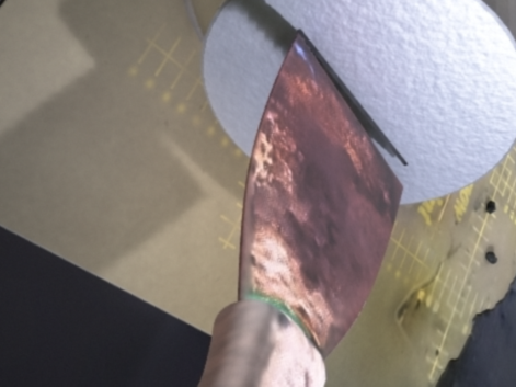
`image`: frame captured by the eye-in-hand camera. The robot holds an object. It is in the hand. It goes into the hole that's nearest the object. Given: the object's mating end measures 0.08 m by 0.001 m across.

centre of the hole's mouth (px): (356, 102)
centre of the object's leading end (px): (353, 114)
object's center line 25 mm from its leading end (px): (340, 151)
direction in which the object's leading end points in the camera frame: [0.25, -0.55, 0.80]
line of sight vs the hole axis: 43°
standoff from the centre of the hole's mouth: 7.0 mm
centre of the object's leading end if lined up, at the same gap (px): (354, 114)
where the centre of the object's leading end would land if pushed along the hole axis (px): (356, 102)
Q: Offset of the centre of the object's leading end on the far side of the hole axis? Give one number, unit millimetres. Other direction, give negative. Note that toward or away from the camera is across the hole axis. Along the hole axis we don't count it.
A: 0.1
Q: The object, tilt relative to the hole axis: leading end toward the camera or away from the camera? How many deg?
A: 9° away
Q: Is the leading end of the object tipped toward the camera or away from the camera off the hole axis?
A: away
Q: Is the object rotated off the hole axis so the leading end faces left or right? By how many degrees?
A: 4° right
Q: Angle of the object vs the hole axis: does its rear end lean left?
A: yes
